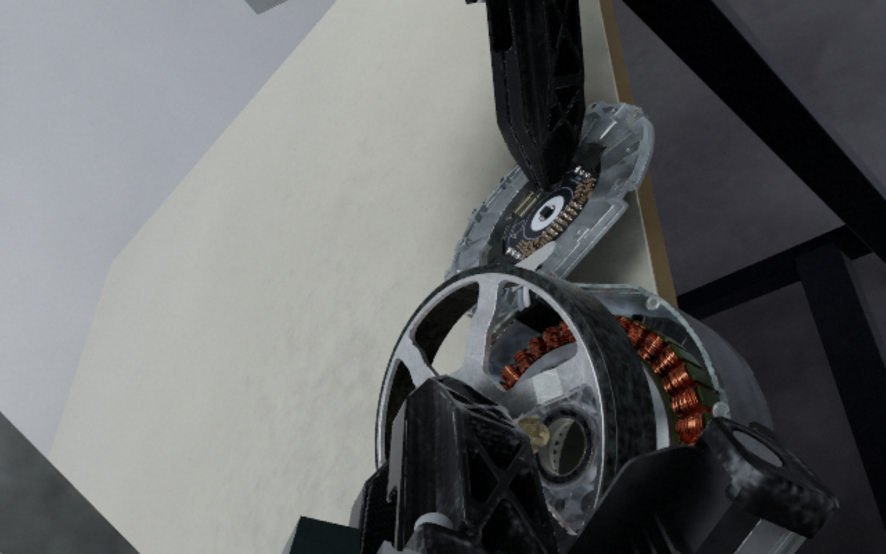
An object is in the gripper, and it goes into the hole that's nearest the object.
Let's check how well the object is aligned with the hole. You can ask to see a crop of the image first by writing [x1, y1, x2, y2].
[480, 370, 620, 510]
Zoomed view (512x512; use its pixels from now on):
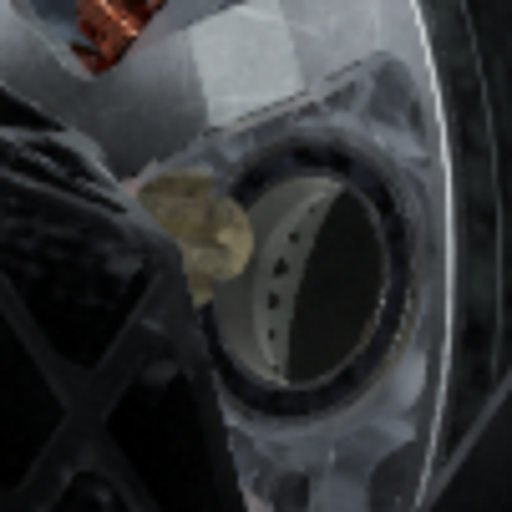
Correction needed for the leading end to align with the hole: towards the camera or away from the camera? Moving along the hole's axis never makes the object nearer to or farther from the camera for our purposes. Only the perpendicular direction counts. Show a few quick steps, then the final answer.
Leading end at (221, 238), hole at (296, 278)
Gap along the axis ≈ 2.3 mm
Pushed straight in, it lands at (242, 245)
Its miss has a component of 61.9 px away from the camera
Scale that way ≈ 10.24 px/mm
Offset = 61.9 / 10.24 = 6.0 mm
=> Towards
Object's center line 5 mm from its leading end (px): (176, 236)
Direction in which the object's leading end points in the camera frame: [0.76, 0.18, 0.63]
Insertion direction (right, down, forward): [0.74, 0.36, 0.56]
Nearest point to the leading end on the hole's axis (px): (276, 271)
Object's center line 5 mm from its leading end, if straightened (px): (176, 223)
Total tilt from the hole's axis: 11 degrees
